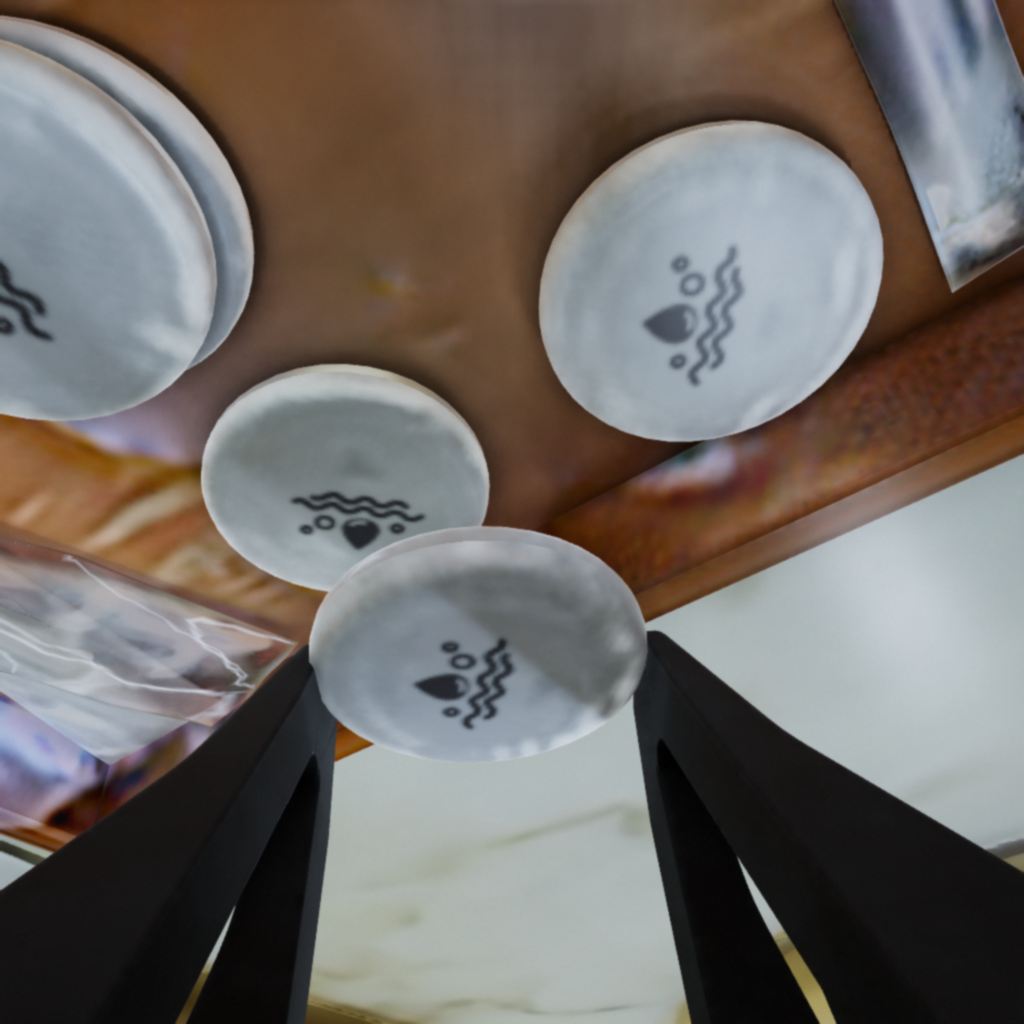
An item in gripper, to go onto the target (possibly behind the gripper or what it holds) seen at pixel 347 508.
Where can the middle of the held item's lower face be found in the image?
[478, 633]

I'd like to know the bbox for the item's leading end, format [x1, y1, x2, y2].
[318, 518, 636, 720]

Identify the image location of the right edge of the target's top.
[486, 512]

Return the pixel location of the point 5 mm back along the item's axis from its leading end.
[480, 664]

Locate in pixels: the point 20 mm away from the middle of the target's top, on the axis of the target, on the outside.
[335, 611]

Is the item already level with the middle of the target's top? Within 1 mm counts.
no

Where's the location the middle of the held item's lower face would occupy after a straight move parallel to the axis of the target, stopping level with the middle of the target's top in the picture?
[473, 510]

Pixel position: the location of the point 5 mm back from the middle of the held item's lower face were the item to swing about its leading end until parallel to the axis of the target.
[480, 664]

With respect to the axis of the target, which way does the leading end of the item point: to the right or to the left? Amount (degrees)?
right, 0.2°

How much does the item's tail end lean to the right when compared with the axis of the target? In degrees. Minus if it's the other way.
-0.2

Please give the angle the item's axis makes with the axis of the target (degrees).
0.2°
